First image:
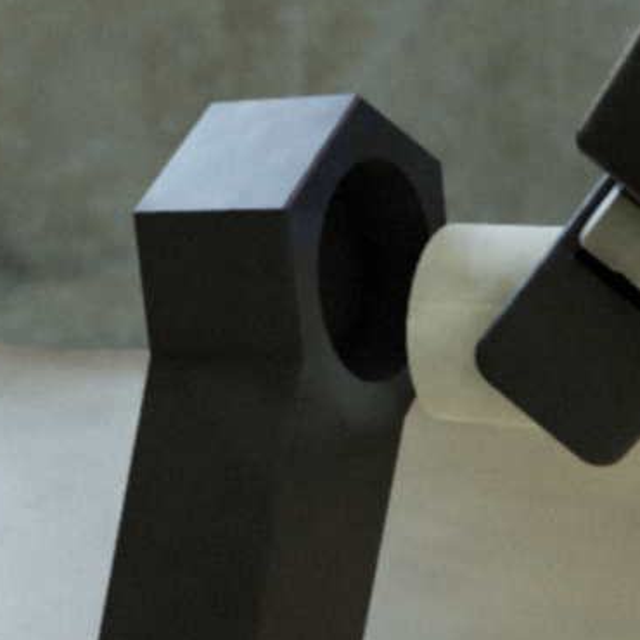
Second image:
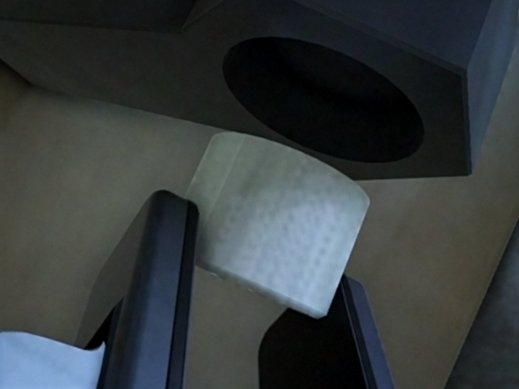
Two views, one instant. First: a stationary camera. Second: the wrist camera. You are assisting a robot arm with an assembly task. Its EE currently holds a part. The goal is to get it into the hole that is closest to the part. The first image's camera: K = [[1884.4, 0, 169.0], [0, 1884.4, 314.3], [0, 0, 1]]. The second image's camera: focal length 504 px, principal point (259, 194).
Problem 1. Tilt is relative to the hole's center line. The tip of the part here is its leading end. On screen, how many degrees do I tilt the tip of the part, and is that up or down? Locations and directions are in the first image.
3°, down
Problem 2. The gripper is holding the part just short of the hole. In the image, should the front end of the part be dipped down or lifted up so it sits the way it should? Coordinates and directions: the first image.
down
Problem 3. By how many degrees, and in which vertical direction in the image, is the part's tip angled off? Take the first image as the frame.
3° up
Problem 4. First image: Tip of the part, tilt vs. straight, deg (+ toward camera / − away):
4°
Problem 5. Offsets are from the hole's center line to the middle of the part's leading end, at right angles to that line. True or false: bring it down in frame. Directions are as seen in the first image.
False
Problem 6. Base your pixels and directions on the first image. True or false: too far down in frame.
True
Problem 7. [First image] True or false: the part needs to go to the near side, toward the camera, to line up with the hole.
True
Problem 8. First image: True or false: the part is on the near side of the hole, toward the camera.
False
